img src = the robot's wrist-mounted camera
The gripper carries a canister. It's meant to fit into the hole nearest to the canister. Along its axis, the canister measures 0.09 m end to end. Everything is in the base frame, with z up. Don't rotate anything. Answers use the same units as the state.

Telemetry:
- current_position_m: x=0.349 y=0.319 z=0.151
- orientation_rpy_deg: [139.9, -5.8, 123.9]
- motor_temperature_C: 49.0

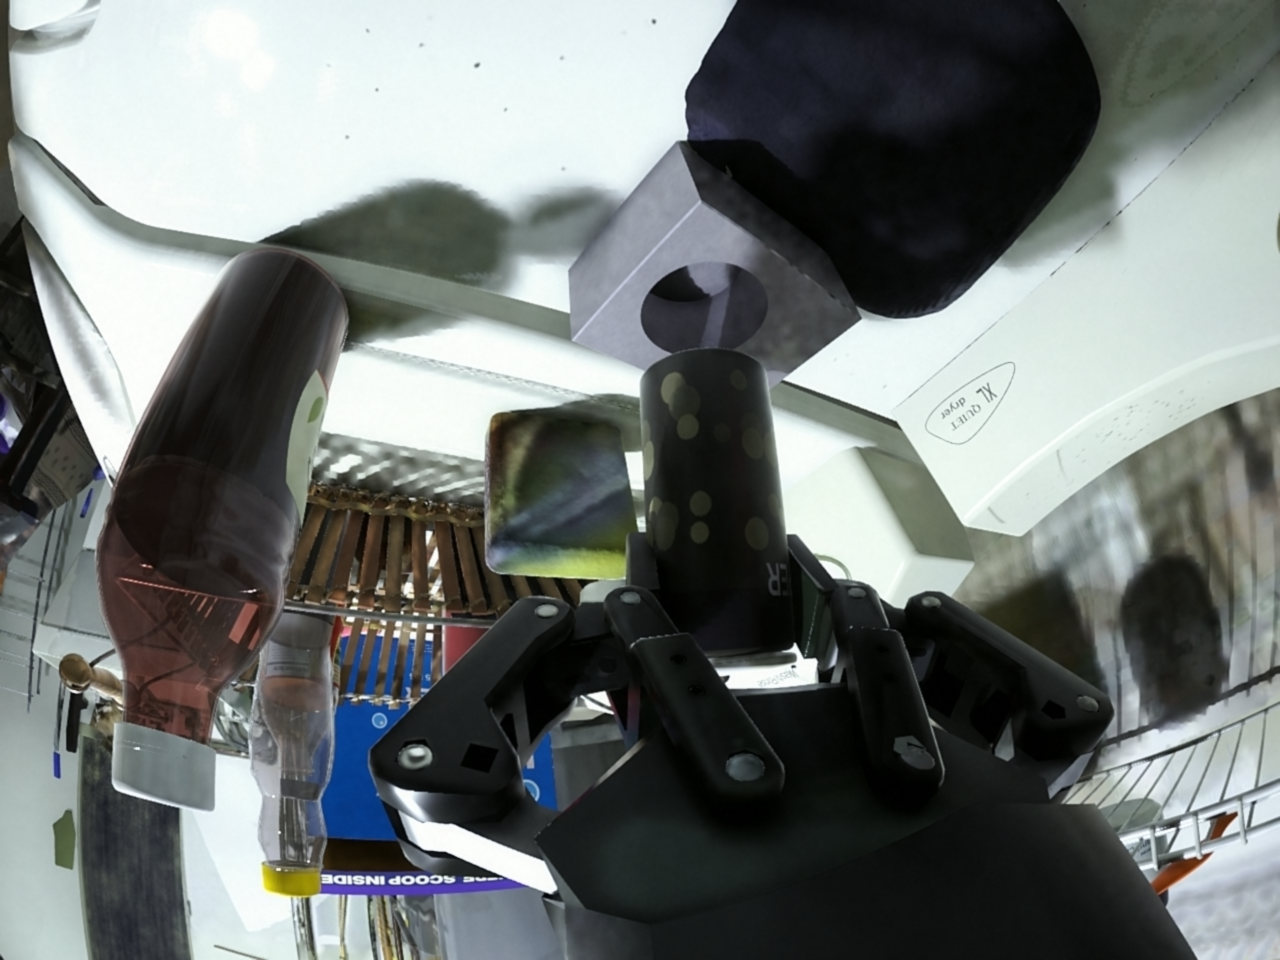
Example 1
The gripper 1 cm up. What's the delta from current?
x=0.000 y=0.000 z=0.010
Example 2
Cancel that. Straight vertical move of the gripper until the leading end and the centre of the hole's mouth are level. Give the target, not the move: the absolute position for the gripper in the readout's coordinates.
x=0.349 y=0.319 z=0.123
